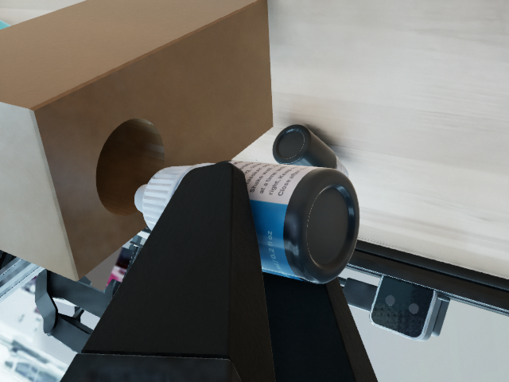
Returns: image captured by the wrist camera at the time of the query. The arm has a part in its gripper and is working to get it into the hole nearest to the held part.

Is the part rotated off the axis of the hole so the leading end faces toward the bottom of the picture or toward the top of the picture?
down
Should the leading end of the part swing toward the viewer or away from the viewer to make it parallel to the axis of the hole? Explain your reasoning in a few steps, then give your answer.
If it were straight, the part would be seen about 52° from end-on
It's seen about 40° from end-on
Its rear end leans 52 - 40 = 12° toward the viewer, so its leading end points away from the viewer
Answer: toward
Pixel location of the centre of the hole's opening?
[132, 167]
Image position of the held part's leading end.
[144, 198]
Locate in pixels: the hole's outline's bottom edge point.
[118, 215]
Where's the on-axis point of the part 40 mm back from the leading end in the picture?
[297, 221]
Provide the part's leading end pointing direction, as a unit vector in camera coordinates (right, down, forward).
[-0.76, -0.09, 0.64]
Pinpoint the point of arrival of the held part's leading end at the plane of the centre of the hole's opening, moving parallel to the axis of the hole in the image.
[123, 192]
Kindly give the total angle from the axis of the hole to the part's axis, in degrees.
14°
